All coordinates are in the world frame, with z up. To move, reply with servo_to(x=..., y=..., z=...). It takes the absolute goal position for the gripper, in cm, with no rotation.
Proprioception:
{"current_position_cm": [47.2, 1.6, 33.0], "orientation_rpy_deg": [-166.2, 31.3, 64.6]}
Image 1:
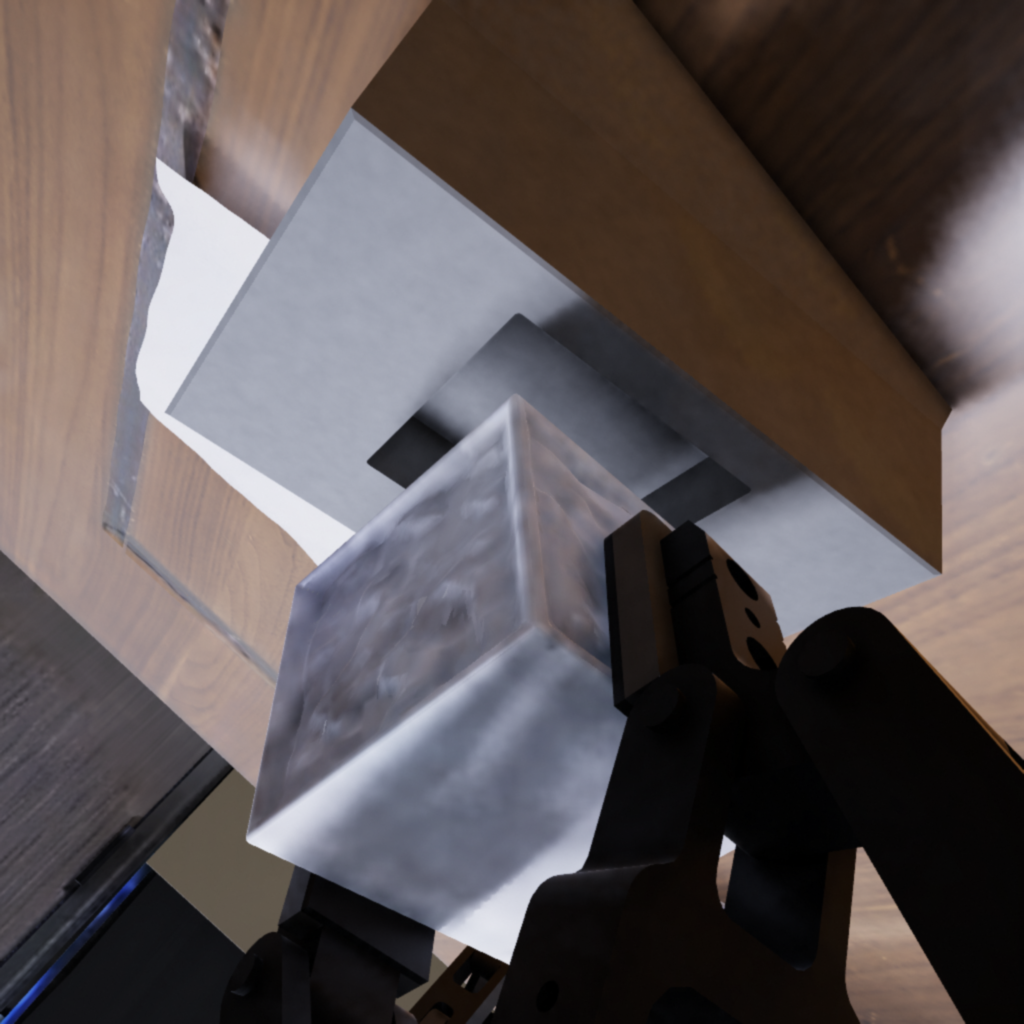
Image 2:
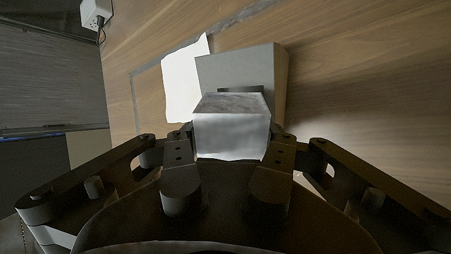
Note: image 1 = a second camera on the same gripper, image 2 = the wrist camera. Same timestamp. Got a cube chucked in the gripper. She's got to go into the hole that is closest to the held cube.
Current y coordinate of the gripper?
1.6 cm
